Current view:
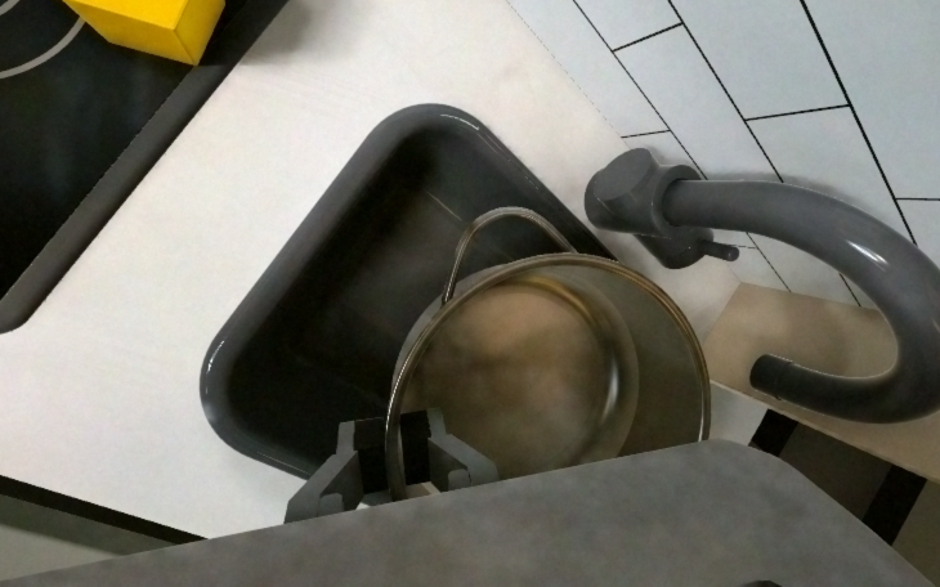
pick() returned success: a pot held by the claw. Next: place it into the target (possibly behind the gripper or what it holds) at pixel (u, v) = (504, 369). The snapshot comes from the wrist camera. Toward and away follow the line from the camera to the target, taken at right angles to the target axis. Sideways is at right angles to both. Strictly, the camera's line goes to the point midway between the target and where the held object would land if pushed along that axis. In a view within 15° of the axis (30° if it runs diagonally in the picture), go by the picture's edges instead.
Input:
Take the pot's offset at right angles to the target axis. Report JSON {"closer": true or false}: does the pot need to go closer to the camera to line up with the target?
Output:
{"closer": false}
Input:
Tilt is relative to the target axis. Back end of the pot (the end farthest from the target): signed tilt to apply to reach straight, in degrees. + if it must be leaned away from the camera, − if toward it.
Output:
12°
